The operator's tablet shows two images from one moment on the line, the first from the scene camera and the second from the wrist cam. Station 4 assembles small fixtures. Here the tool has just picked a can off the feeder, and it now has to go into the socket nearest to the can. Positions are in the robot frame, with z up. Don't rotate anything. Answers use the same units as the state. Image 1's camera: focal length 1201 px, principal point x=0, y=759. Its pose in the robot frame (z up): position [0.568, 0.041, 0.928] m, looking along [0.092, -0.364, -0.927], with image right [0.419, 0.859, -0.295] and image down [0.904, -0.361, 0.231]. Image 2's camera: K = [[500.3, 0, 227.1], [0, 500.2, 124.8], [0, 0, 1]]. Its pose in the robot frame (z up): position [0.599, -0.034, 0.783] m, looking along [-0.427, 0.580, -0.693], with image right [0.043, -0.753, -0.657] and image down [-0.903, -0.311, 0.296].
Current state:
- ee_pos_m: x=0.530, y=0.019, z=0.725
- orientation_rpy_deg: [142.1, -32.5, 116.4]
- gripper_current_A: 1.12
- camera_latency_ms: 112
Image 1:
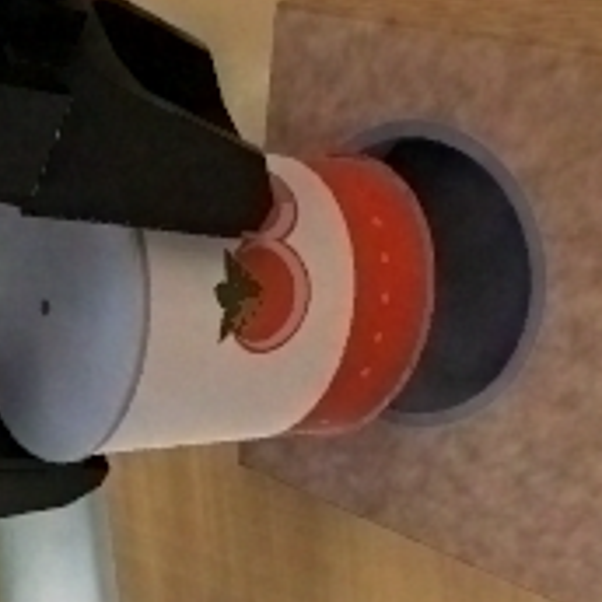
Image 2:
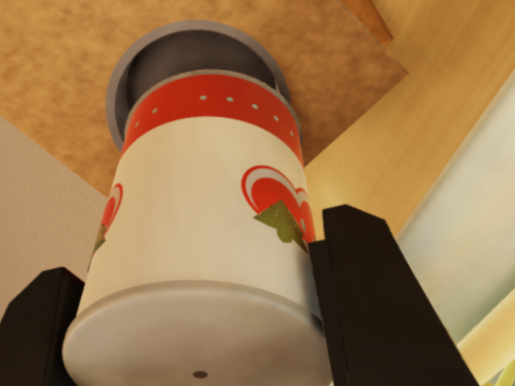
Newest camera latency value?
112 ms
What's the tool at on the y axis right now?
0.019 m
